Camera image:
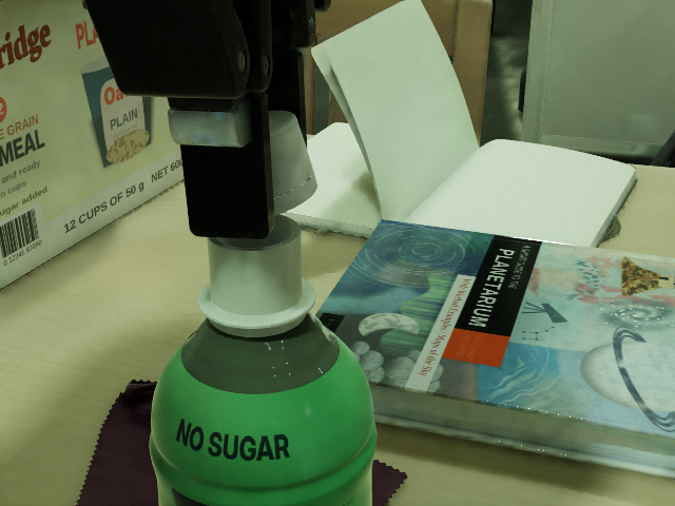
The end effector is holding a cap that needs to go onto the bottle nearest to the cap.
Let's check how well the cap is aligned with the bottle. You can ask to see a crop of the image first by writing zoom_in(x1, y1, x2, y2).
zoom_in(170, 170, 350, 350)
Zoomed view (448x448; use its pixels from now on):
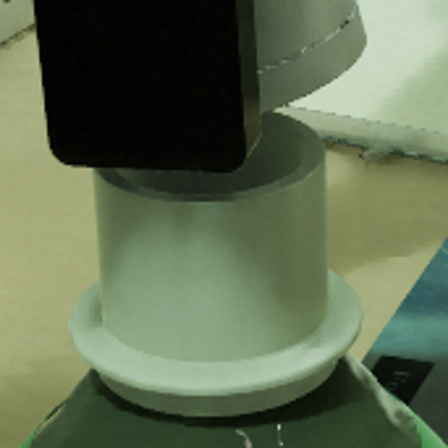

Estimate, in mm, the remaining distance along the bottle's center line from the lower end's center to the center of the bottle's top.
5.1 mm

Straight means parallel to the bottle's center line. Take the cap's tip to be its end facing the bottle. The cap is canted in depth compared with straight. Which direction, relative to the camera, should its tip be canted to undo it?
Away from the camera

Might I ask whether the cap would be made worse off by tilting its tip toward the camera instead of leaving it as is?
Yes

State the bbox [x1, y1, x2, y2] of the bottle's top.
[91, 103, 326, 202]

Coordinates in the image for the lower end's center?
(232, 75)

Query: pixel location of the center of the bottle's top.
(208, 150)

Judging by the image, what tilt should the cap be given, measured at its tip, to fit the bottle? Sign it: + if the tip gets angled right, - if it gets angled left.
-14°

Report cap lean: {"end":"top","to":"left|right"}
{"end":"top","to":"left"}

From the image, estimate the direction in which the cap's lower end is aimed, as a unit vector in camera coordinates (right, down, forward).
[0.25, 0.89, 0.38]

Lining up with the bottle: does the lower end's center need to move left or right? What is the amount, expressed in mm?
left, 3.0 mm

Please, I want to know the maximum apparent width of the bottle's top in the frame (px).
235 px

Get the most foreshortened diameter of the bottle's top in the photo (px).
98 px

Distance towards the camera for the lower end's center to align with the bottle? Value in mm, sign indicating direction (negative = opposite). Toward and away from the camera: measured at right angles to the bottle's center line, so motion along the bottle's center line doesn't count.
+8.2
